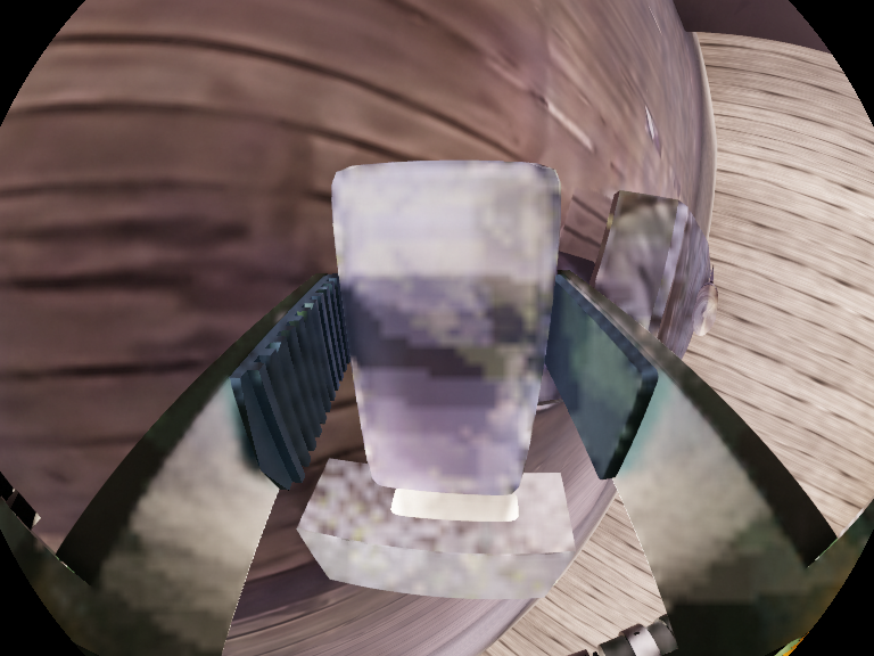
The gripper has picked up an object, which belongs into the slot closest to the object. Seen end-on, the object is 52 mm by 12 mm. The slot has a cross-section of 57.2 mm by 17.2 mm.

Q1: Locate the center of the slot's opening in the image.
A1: (455, 504)
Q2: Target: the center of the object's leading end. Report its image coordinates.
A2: (445, 481)
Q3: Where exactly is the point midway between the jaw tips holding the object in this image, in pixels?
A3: (443, 315)
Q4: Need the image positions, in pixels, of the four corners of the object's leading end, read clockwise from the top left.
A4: (382, 463), (513, 472), (514, 497), (374, 487)
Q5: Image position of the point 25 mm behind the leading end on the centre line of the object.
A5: (445, 430)
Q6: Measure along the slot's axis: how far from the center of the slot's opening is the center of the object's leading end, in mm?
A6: 34.3 mm
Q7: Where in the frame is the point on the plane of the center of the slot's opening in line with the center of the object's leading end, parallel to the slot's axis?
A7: (445, 529)
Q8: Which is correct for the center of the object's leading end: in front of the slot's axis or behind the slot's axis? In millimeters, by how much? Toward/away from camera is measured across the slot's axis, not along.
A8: 13.4 mm in front
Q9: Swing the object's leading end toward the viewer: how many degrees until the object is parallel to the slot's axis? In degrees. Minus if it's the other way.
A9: -1
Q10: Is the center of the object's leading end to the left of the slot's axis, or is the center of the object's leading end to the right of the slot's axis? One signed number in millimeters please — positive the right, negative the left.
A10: -4.1
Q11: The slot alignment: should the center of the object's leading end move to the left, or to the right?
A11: Right
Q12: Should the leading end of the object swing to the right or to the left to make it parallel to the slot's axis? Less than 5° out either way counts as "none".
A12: none
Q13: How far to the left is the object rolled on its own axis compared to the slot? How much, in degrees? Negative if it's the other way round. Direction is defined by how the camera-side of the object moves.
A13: 1
